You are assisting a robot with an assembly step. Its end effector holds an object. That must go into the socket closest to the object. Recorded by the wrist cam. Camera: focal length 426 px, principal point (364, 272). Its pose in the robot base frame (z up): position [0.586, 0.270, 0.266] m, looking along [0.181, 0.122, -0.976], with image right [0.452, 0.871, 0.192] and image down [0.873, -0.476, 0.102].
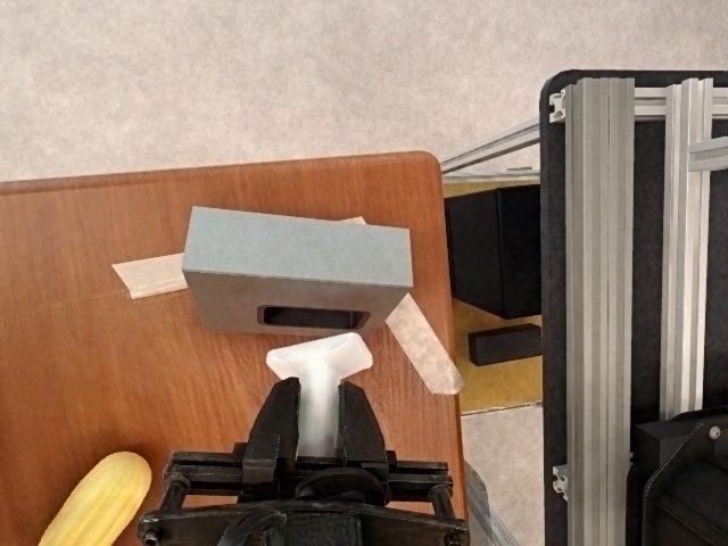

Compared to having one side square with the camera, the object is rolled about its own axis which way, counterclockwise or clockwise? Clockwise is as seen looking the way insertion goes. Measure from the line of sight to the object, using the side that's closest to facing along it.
counterclockwise
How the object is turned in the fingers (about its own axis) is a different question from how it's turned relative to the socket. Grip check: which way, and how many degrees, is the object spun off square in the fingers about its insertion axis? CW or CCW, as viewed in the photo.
CCW 27°
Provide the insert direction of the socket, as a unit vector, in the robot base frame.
[-0.72, 0.47, -0.51]
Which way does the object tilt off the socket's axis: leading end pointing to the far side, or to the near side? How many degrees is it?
far side, 18°
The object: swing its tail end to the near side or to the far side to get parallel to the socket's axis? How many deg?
far side, 18°
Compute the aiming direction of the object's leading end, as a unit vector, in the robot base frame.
[-0.53, 0.40, -0.75]
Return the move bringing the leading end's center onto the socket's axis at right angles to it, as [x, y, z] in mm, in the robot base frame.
[1.3, -4.9, -6.4]
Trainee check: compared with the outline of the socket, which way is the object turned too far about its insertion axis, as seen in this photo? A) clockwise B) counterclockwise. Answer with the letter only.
B
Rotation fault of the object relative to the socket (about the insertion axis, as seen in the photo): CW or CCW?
CCW
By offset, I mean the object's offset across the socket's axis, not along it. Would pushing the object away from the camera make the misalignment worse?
No
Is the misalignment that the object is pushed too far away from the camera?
No
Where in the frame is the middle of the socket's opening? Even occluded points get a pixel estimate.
(313, 318)
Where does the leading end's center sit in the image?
(320, 354)
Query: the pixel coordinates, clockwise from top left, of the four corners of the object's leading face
(263, 350), (357, 330), (374, 358), (287, 376)
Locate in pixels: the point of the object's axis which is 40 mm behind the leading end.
(316, 434)
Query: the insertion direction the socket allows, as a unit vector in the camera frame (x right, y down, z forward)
[-0.01, -0.90, 0.43]
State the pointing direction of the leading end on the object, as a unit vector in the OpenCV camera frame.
[-0.03, -0.73, 0.68]
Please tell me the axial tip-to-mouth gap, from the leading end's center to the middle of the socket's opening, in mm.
21 mm
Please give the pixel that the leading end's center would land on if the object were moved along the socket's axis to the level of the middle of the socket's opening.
(321, 314)
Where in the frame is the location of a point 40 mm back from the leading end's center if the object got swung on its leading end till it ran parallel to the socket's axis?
(317, 441)
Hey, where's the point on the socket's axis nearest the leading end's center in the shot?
(311, 357)
